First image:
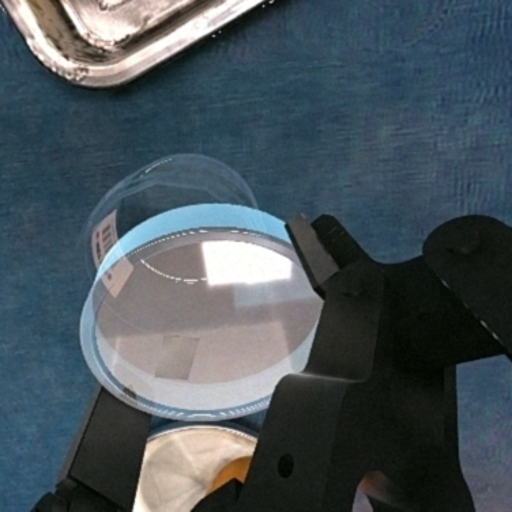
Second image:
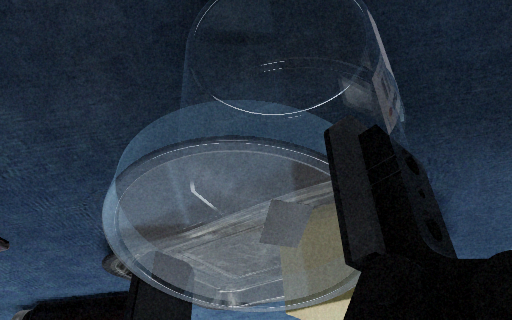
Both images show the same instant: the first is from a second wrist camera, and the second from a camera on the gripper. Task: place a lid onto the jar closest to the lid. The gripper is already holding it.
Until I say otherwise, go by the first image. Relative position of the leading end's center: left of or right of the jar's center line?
Right

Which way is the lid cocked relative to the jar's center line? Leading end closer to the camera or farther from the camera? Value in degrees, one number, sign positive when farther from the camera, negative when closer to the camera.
-10

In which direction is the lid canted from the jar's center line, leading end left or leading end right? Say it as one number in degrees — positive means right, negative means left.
-7

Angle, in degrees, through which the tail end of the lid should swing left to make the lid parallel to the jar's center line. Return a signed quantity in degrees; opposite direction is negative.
7

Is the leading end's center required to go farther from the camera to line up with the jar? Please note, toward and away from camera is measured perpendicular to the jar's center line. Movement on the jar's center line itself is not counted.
No
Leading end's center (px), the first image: [212, 306]
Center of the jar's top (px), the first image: [172, 272]
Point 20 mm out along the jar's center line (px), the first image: [162, 299]
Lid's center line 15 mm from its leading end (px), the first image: [213, 340]
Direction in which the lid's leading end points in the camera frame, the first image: [-0.08, -0.39, 0.92]
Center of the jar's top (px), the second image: [294, 175]
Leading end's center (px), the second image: [247, 207]
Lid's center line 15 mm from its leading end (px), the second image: [243, 246]
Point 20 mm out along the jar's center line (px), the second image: [300, 226]
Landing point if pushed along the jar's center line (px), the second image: [245, 169]
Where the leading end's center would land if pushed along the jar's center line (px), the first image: [213, 285]

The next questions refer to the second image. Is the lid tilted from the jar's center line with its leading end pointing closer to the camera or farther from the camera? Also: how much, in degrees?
Farther, 11 degrees

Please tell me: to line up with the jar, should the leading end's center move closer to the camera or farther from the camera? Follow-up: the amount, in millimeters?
Farther, 6 mm
